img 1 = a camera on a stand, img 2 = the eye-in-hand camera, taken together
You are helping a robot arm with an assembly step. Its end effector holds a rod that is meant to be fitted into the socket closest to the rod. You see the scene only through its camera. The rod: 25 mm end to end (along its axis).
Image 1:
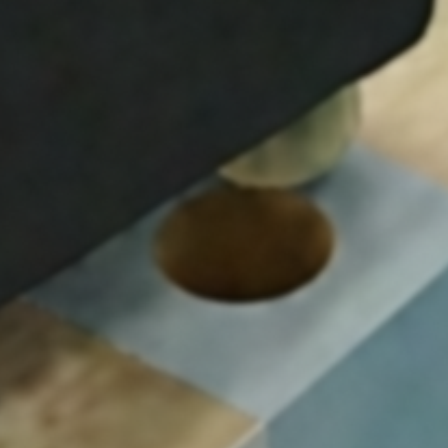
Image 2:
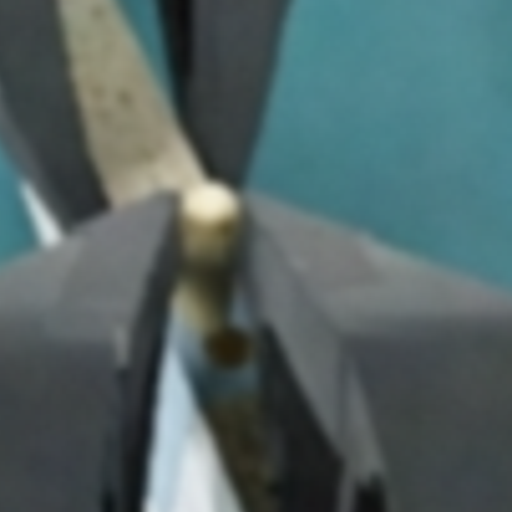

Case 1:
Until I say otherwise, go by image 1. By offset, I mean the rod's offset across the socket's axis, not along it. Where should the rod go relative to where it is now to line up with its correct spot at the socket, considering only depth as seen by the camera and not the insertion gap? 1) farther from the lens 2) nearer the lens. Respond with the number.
2
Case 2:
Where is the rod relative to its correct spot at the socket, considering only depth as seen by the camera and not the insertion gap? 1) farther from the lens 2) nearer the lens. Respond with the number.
1
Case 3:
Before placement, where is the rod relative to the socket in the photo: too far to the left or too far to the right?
It's too far to the right.
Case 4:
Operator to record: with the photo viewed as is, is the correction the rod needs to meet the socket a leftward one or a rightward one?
Leftward
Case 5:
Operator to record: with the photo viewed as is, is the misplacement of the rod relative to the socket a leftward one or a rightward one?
Rightward
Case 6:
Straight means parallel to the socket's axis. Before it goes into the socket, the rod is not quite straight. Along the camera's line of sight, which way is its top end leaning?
Away from the camera
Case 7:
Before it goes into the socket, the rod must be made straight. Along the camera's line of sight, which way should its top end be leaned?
Toward the camera
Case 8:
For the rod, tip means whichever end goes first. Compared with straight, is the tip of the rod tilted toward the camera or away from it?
The tip is tilted 3° toward the camera.
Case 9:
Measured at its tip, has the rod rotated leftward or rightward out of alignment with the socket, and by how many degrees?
Rightward, 3°
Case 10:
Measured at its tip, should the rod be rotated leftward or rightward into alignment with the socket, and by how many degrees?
Leftward, 3°
